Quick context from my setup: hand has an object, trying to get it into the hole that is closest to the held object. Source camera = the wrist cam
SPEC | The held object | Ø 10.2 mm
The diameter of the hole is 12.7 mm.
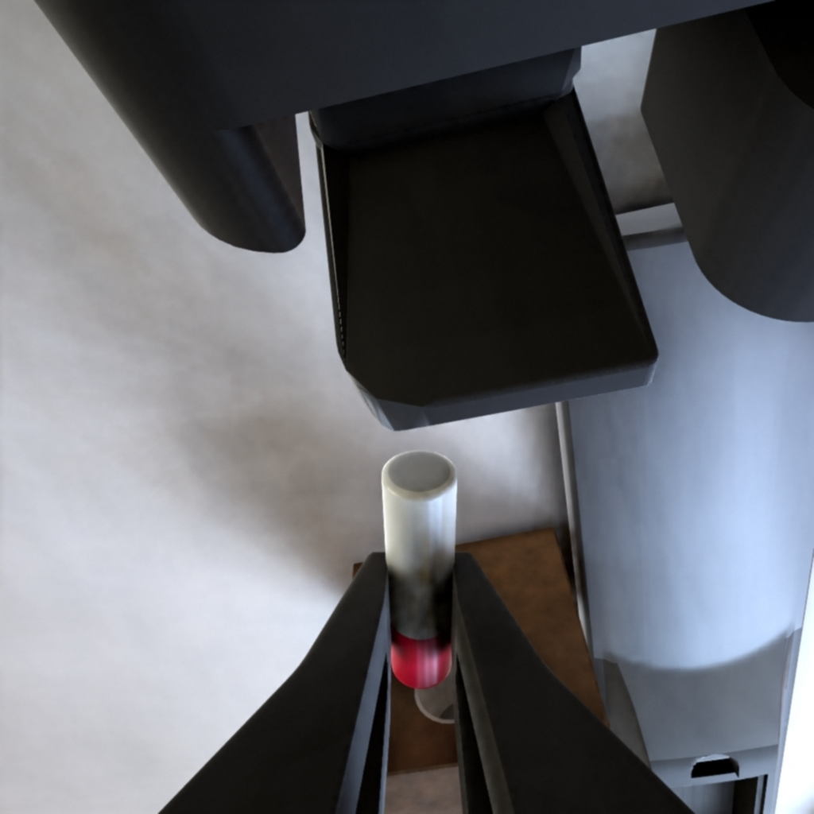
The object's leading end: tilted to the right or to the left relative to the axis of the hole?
Left

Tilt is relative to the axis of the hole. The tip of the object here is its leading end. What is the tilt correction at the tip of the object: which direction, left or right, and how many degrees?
Right, 12°

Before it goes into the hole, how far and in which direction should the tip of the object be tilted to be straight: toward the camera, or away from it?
7° toward the camera

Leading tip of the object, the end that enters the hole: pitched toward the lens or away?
Away

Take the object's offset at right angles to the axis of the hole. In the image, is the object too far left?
Yes

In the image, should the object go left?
No
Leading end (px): (421, 667)
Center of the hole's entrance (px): (453, 686)
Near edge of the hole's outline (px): (464, 716)
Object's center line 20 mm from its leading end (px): (420, 590)
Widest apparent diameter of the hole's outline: 72 px
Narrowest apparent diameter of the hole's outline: 61 px
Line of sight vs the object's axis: 34°
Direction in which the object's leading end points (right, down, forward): [0.02, 0.82, 0.56]
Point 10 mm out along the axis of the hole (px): (440, 649)
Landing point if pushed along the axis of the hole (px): (430, 690)
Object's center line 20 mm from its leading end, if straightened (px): (391, 586)
